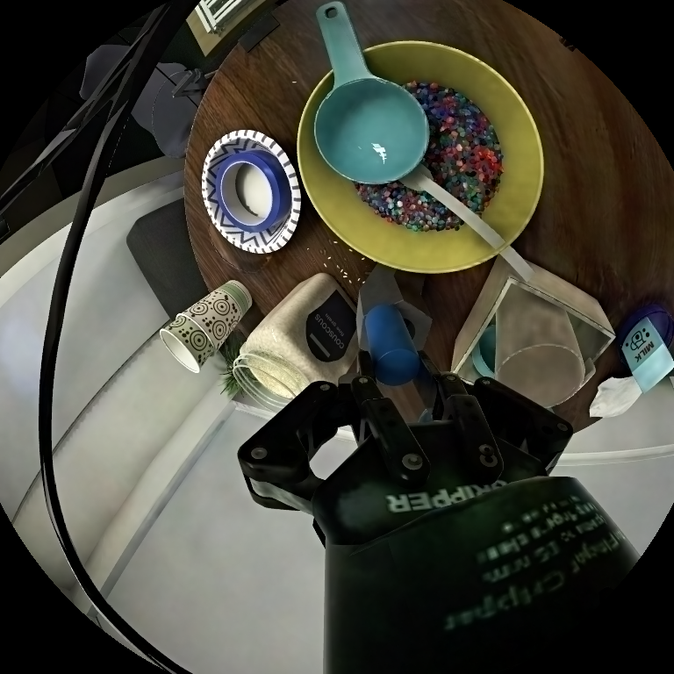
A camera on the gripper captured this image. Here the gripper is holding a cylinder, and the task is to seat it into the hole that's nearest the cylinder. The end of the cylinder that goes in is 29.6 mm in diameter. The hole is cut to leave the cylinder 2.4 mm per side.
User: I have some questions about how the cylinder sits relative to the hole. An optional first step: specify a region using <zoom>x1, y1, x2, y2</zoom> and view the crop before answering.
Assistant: <zoom>300, 220, 490, 410</zoom>
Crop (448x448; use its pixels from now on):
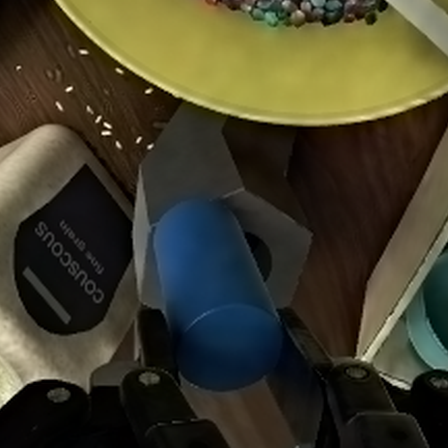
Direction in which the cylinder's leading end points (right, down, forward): [0.00, -0.54, 0.84]
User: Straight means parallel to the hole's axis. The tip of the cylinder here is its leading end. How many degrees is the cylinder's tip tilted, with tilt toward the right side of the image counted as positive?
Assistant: -2.0°
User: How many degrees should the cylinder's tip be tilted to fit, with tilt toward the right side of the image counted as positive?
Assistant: 2.0°
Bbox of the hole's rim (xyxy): [178, 230, 272, 304]
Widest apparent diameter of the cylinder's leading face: 87 px
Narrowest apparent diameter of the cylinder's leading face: 75 px
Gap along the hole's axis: 1.9 mm
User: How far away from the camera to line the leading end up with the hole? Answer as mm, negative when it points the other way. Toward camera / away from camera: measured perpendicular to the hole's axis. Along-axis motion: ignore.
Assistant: 18.6
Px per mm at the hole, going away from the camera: 2.1
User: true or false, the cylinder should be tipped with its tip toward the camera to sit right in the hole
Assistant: true
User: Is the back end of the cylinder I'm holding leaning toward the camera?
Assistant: Yes.
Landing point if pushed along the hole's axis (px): [196, 234]
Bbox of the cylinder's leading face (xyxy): [153, 197, 239, 274]
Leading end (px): [197, 237]
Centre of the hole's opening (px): [225, 269]
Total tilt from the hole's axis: 6.9°
